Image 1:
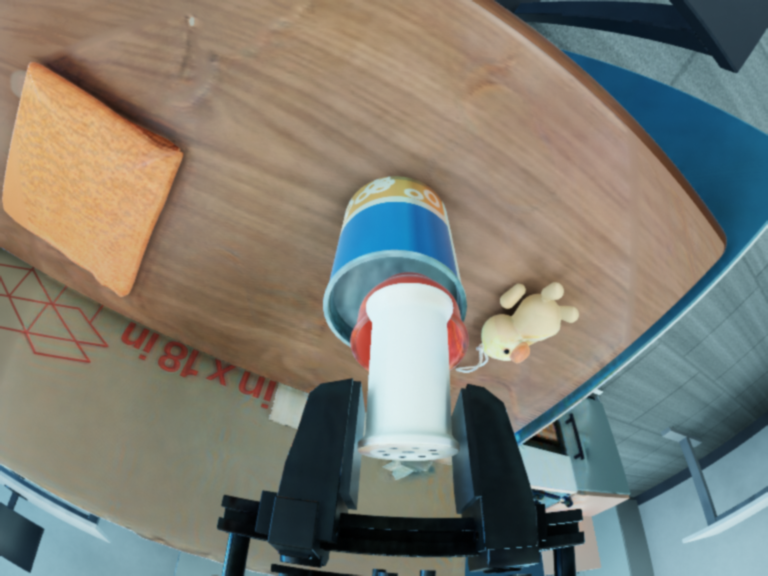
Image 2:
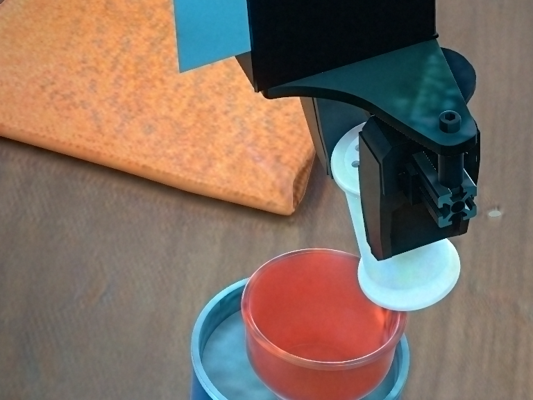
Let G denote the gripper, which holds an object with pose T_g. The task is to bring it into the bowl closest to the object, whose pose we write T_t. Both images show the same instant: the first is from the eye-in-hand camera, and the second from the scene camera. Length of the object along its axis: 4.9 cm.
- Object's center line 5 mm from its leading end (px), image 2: (406, 260)
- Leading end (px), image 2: (409, 271)
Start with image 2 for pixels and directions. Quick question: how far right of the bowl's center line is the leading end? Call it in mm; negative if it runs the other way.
22
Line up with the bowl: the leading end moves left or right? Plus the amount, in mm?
22 mm left
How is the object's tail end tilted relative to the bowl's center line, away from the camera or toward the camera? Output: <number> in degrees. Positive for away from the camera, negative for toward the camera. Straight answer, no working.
-8
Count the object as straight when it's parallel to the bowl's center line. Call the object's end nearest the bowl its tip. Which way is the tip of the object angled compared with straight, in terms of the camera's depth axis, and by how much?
Away from the camera, 8°
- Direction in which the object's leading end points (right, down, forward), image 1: [0.04, -0.82, 0.56]
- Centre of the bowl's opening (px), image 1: (409, 347)
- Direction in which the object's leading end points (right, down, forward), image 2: [0.19, 0.66, 0.73]
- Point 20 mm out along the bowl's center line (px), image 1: (410, 389)
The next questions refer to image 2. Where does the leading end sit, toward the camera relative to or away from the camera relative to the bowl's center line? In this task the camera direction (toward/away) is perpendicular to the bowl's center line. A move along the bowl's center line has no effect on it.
Away
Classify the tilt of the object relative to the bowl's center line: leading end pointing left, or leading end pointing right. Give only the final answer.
Right
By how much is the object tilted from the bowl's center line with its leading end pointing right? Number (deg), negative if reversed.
14
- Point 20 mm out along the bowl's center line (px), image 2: (331, 254)
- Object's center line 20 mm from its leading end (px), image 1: (409, 361)
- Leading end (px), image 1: (409, 307)
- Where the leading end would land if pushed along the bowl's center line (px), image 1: (409, 297)
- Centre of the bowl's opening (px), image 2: (324, 305)
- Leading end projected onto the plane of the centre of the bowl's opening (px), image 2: (407, 283)
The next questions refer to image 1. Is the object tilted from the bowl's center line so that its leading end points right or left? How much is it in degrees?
1° right
